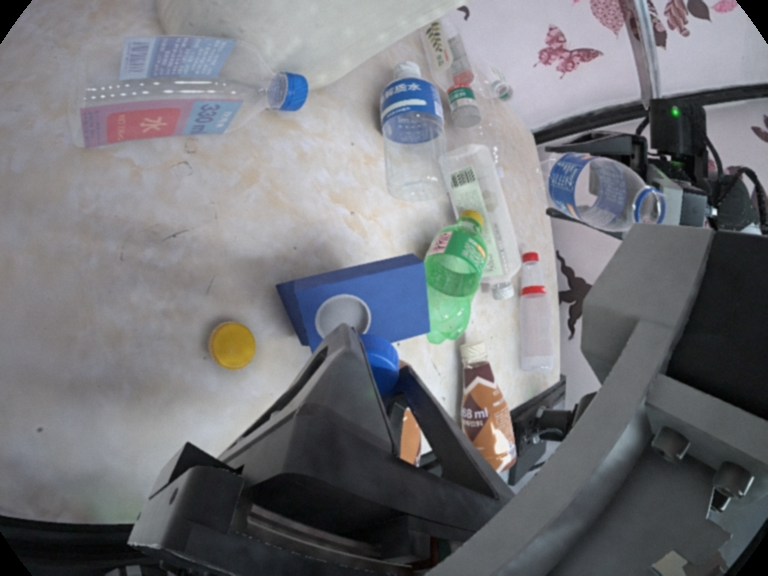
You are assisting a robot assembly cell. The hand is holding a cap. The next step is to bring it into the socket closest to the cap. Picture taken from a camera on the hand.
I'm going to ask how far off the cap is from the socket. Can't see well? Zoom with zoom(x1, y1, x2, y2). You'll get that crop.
zoom(260, 260, 430, 430)
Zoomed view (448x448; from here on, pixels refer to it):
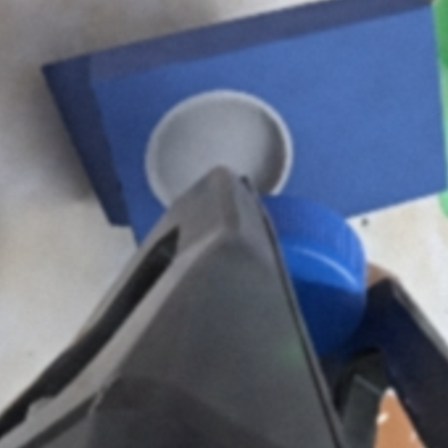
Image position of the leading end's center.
[278, 263]
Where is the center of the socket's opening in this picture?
[219, 160]
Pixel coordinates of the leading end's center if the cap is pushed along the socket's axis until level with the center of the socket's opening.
[232, 145]
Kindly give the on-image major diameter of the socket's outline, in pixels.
136 px
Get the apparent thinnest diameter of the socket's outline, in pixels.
120 px
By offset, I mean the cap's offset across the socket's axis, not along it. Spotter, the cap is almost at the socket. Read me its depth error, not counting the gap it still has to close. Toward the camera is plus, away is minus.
+2.4 mm
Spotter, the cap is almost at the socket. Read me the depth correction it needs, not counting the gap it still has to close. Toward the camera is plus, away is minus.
-2.4 mm
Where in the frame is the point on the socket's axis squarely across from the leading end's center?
[261, 281]
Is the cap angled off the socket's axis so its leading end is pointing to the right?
Yes
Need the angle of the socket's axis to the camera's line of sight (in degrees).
27 degrees
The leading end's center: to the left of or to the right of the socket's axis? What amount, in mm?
Right, 3.8 mm
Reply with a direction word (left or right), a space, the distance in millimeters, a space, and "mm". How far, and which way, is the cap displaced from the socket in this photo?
right 3.8 mm
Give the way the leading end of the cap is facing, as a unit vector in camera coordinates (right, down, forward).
[0.01, -0.47, 0.88]
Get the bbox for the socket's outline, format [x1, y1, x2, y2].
[151, 96, 286, 219]
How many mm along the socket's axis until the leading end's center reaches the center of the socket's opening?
48.0 mm
